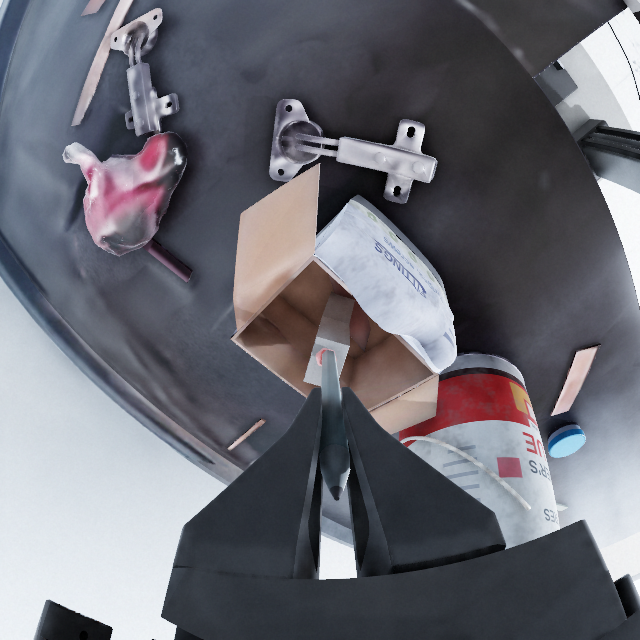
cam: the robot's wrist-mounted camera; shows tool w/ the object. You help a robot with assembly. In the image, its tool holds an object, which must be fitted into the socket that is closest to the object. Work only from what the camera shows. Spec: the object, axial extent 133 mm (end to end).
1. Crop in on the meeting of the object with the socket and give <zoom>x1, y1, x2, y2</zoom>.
<zoom>280, 320, 380, 420</zoom>
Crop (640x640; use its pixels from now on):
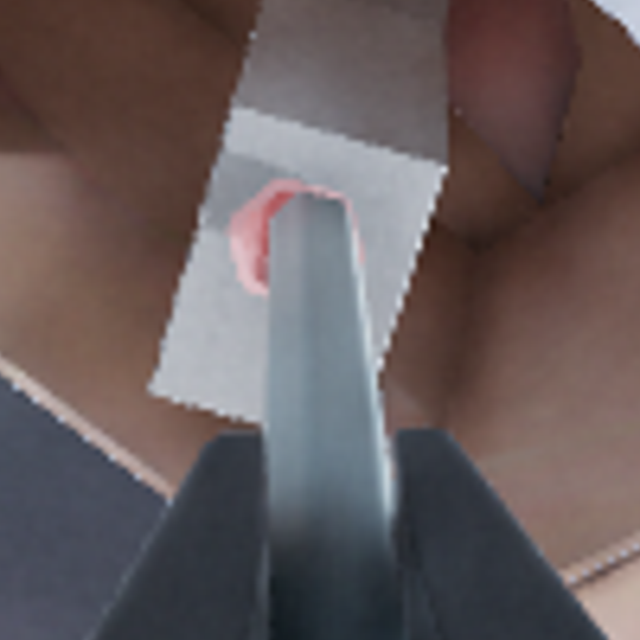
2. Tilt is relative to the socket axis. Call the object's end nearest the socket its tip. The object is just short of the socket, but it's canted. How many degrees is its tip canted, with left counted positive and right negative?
+3°
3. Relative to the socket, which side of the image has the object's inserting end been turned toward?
Left
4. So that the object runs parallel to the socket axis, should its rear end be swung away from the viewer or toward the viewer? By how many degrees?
away, 9 degrees
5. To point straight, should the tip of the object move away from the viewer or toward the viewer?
toward
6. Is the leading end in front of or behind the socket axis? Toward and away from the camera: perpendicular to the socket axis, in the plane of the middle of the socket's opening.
in front
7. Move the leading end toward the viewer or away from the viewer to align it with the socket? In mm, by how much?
away, 2 mm
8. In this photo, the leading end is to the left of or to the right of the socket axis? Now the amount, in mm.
right, 1 mm
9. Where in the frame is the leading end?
(312, 231)
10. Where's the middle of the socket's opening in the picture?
(295, 243)
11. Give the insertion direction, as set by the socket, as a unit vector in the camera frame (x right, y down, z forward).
[0.08, -0.27, 0.96]
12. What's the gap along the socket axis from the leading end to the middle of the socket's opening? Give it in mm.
1 mm
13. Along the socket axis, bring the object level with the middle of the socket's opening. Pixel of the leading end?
(313, 226)
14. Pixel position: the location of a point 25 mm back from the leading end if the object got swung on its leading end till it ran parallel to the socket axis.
(296, 342)
